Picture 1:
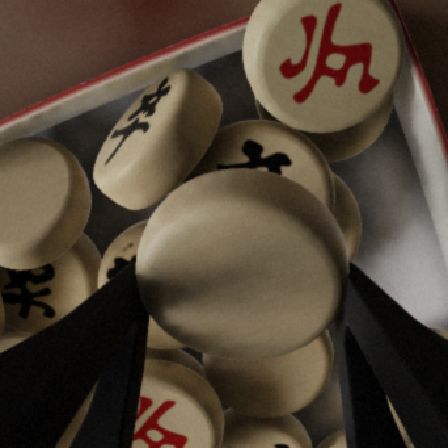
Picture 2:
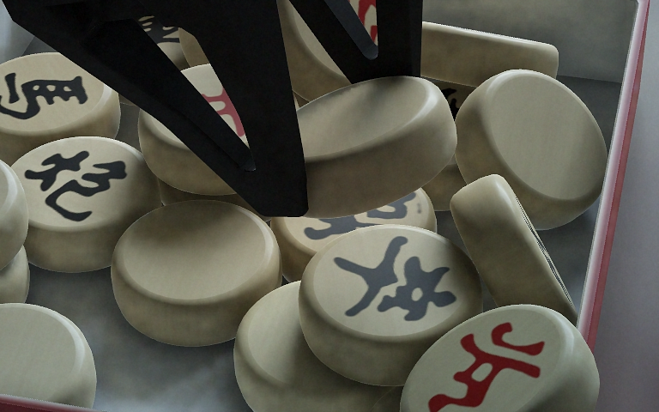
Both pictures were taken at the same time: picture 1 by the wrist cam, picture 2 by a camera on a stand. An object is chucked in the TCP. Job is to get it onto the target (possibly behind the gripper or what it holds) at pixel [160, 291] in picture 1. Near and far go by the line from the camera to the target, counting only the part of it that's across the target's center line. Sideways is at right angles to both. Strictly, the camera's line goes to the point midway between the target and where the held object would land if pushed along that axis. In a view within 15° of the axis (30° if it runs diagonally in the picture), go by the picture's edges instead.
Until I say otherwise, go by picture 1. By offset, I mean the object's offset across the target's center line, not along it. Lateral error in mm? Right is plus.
17 mm
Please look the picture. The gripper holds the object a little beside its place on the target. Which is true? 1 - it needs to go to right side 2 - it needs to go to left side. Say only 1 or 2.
2
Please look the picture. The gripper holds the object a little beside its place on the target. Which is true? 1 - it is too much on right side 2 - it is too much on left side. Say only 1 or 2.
1
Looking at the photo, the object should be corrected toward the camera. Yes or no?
No
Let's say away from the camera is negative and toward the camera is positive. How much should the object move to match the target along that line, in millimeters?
-34 mm
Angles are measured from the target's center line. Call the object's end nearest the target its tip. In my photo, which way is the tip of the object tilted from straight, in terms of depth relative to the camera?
Toward the camera
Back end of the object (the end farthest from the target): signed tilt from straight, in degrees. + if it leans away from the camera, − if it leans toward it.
23°
